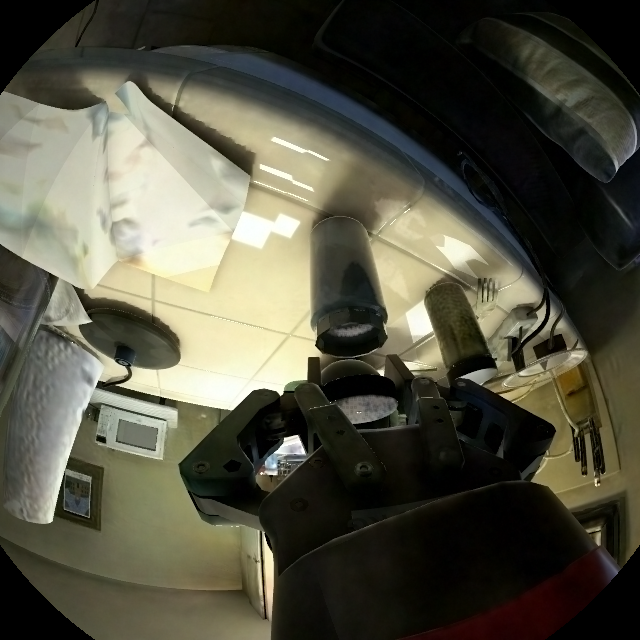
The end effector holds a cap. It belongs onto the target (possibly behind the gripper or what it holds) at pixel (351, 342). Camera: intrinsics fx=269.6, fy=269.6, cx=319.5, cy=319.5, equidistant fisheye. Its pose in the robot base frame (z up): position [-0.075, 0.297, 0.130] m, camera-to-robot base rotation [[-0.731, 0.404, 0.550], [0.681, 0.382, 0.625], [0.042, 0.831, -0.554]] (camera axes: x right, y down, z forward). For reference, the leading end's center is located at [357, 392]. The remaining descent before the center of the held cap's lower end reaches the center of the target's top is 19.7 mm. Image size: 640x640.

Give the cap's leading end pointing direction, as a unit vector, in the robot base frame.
[0.07, 0.09, -0.99]
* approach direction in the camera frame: [-0.04, -0.83, 0.55]
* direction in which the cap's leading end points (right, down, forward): [-0.03, -0.77, 0.64]

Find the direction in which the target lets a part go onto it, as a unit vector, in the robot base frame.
[0.00, 0.00, -1.00]

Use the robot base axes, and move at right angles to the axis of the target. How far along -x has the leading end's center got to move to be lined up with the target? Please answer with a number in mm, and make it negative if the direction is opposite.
13.6
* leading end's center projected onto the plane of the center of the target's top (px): [353, 361]

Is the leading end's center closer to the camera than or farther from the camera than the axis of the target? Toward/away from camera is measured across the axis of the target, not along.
farther

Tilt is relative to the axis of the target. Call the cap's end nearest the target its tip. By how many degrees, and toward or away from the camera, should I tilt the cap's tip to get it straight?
6 degrees, toward the camera.
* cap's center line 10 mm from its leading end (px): [358, 408]

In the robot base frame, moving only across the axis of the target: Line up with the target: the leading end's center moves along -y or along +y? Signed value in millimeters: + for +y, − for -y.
-20.1
